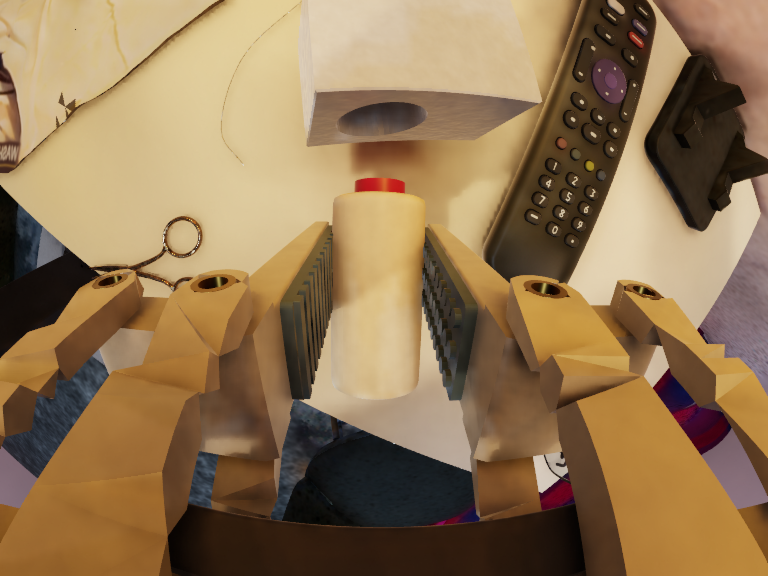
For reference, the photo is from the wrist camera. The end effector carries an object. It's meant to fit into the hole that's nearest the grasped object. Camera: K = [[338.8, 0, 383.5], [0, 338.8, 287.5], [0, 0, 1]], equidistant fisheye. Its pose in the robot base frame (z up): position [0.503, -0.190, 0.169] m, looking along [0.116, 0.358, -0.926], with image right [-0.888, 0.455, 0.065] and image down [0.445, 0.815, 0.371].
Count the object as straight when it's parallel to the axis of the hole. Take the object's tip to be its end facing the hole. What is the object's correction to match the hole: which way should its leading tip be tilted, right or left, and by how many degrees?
Left, 9.2 degrees
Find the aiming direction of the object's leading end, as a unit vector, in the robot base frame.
[-0.48, -0.84, -0.27]
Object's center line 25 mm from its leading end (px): (377, 273)
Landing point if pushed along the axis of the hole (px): (371, 120)
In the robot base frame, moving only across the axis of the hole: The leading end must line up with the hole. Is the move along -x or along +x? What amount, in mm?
2.8 mm -x
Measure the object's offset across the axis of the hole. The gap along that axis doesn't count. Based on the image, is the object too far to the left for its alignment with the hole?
Yes
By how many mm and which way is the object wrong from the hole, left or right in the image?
3.0 mm left
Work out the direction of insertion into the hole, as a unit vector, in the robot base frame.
[-0.33, -0.91, -0.26]
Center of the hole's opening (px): (381, 121)
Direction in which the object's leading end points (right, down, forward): [0.03, -0.99, -0.10]
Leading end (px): (379, 183)
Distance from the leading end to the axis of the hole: 3.5 mm
